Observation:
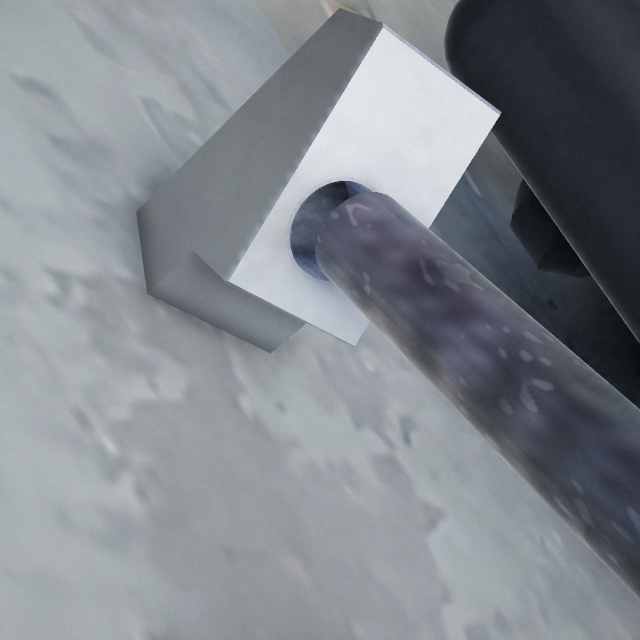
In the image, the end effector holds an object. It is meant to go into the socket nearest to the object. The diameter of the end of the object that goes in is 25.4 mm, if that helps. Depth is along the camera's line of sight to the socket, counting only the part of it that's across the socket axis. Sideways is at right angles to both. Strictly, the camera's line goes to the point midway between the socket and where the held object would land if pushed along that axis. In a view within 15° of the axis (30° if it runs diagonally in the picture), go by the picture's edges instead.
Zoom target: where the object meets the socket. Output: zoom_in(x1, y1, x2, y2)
zoom_in(180, 130, 570, 520)
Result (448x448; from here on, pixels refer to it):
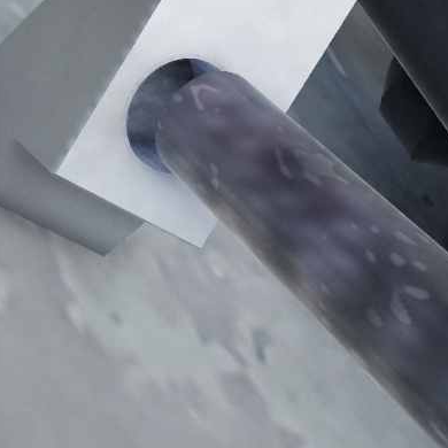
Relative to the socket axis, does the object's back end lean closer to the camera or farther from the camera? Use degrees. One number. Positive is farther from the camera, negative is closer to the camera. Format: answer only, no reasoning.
8
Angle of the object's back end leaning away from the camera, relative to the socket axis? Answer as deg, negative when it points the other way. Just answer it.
8
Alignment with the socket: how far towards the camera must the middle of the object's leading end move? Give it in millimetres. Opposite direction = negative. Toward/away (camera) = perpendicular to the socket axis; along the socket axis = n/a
4.5
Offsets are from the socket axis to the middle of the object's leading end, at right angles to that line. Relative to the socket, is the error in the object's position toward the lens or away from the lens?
Away from the lens
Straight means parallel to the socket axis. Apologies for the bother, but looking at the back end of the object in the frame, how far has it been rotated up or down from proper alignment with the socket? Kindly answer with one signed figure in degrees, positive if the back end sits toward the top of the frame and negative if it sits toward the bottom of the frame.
-6°
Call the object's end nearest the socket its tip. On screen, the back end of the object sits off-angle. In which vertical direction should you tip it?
Up
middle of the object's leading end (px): (205, 122)
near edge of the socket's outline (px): (138, 86)
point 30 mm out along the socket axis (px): (248, 164)
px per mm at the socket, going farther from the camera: 3.9
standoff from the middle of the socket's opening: 2.4 mm
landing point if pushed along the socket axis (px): (200, 119)
